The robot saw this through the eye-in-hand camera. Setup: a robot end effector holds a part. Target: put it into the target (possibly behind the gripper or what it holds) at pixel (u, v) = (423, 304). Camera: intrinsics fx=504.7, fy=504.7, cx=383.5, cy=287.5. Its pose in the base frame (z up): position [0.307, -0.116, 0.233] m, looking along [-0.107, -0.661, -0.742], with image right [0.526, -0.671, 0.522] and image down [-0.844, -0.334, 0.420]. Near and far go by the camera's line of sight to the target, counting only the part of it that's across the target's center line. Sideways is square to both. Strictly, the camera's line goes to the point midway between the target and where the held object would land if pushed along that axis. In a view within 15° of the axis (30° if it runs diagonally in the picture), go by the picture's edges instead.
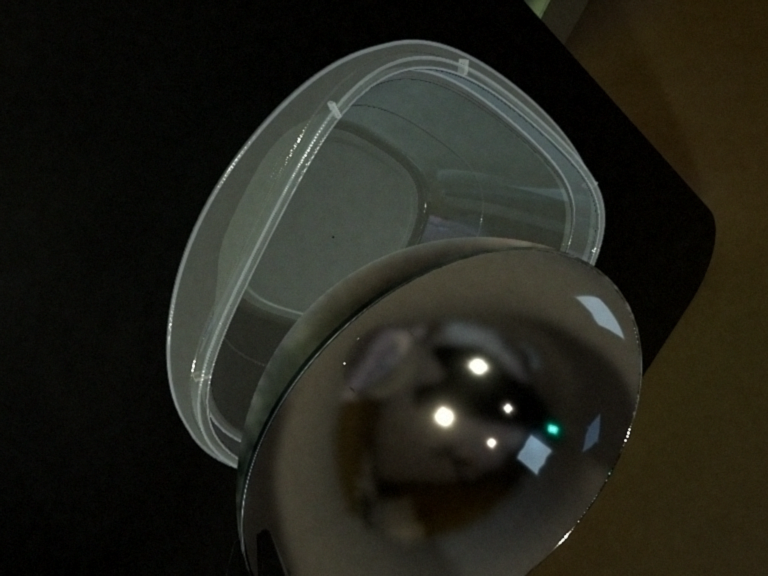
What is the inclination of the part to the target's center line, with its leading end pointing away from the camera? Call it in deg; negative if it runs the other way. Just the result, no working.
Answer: +9
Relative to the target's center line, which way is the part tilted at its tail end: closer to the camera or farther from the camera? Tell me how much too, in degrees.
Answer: Closer, 9°
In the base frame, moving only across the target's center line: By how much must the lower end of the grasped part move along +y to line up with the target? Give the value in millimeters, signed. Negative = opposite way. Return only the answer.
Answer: -7
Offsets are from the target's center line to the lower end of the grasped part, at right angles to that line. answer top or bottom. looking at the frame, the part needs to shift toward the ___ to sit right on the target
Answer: top
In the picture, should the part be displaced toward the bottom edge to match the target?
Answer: No
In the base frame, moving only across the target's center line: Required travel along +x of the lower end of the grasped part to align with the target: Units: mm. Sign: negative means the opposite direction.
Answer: +25
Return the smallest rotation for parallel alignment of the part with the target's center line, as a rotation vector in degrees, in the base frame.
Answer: [9, -1, 0]
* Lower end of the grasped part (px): (381, 361)
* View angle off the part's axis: 39°
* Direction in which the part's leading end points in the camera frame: [-0.42, -0.35, 0.84]
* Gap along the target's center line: 4 mm
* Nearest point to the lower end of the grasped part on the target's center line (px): (429, 309)
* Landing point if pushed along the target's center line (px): (376, 355)
